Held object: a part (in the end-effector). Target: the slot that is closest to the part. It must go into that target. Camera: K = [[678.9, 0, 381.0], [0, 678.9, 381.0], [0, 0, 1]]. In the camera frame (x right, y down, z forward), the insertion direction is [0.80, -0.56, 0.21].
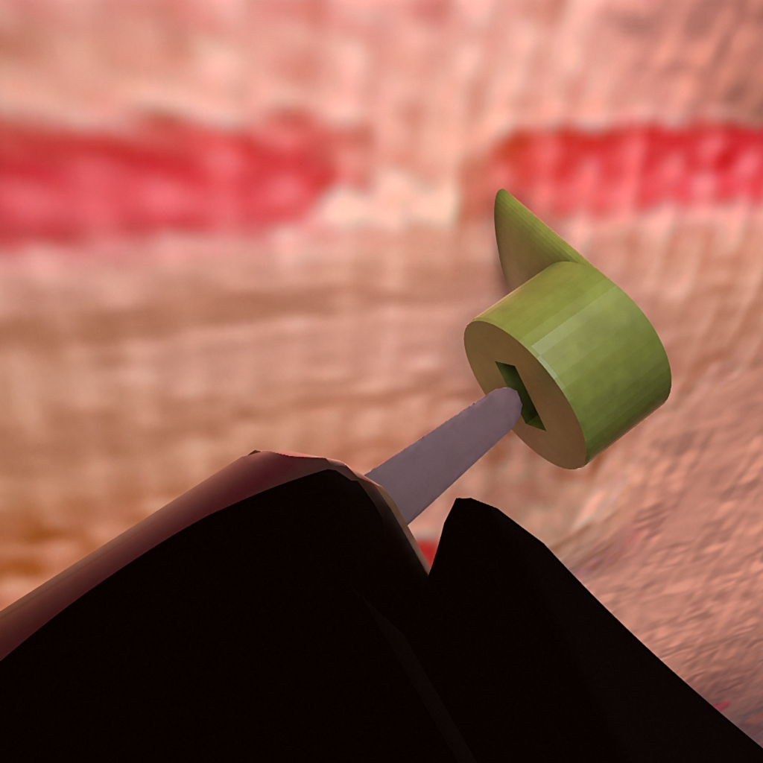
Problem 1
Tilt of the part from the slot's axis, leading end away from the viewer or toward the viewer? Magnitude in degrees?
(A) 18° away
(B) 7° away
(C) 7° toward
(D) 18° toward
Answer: B
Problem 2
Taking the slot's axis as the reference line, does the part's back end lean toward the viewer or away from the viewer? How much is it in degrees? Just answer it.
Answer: Toward, 7°
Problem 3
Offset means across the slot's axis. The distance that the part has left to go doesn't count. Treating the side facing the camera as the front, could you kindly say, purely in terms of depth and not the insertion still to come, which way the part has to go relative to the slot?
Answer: Toward the back
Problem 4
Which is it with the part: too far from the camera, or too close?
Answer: Too close to the camera, 5 mm.
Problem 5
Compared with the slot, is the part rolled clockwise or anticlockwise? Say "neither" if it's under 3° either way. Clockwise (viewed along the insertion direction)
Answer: Anticlockwise
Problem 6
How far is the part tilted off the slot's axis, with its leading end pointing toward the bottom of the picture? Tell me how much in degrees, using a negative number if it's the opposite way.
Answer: 0
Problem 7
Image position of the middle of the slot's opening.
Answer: [520, 396]
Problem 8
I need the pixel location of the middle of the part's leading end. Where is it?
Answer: [520, 396]
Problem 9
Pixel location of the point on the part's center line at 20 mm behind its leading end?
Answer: [416, 472]
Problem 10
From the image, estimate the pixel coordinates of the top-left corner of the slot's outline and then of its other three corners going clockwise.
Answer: [493, 359], [514, 365], [547, 433], [525, 423]
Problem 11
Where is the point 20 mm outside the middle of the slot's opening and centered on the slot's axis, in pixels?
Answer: [419, 470]
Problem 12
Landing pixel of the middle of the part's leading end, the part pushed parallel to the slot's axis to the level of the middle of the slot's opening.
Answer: [530, 388]
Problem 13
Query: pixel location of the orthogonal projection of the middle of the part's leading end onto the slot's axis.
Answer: [510, 403]
